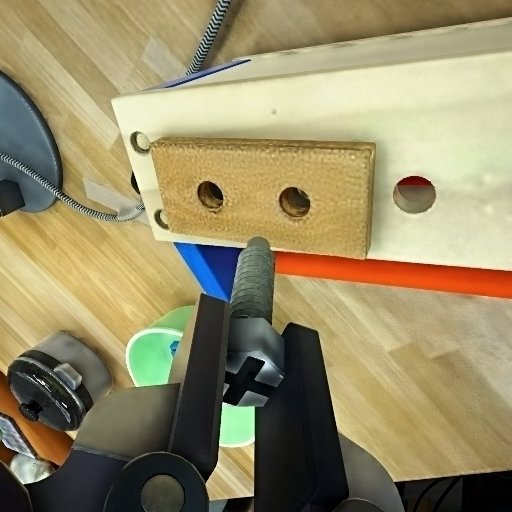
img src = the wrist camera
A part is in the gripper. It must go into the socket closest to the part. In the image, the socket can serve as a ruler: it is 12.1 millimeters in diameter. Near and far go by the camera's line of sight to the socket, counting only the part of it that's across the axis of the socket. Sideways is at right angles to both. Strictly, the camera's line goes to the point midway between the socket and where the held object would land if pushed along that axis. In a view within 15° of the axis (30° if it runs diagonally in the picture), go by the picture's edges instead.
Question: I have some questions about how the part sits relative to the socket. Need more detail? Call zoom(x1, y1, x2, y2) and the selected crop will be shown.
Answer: zoom(120, 130, 350, 360)
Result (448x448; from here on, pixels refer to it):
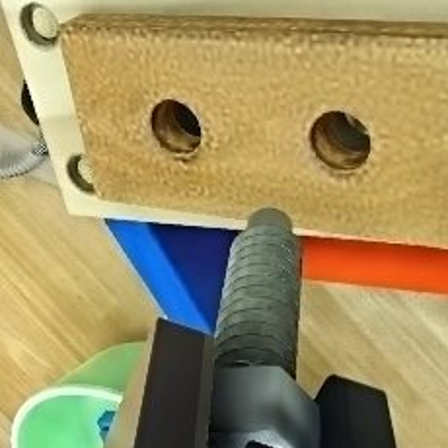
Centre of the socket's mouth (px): (339, 142)
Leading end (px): (270, 225)
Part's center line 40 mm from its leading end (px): (247, 412)
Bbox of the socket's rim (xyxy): [309, 112, 370, 171]
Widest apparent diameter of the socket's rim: 64 px
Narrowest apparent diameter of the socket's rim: 54 px
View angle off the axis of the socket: 32 deg
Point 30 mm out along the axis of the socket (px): (275, 217)
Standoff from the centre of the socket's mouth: 33.0 mm
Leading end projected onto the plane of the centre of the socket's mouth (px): (341, 140)
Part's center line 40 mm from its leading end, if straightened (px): (133, 386)

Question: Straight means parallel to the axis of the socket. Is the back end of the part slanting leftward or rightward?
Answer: It slants rightward.

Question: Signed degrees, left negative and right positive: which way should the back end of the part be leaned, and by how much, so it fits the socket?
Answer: -18°

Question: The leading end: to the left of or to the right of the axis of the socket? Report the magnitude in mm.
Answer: Right, 0.1 mm
